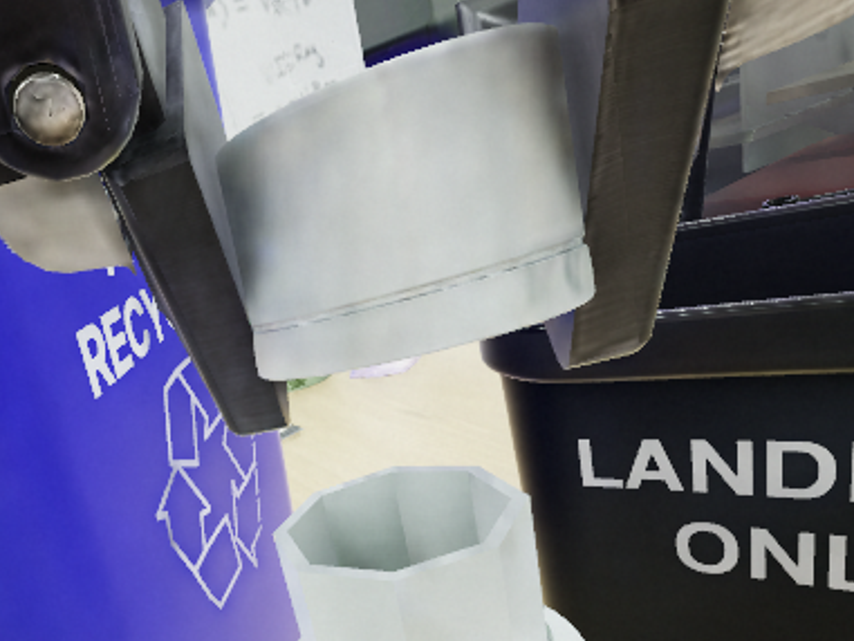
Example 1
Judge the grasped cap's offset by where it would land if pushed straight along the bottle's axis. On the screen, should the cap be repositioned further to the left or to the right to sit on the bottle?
It should be repositioned further to the left.

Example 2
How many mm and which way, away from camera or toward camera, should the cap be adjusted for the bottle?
4 mm toward the camera.

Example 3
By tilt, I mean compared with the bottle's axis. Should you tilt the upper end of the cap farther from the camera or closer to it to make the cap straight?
closer

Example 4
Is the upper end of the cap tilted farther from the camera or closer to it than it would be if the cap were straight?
farther

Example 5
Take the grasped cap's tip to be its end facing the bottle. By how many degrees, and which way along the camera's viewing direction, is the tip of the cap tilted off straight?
8° toward the camera
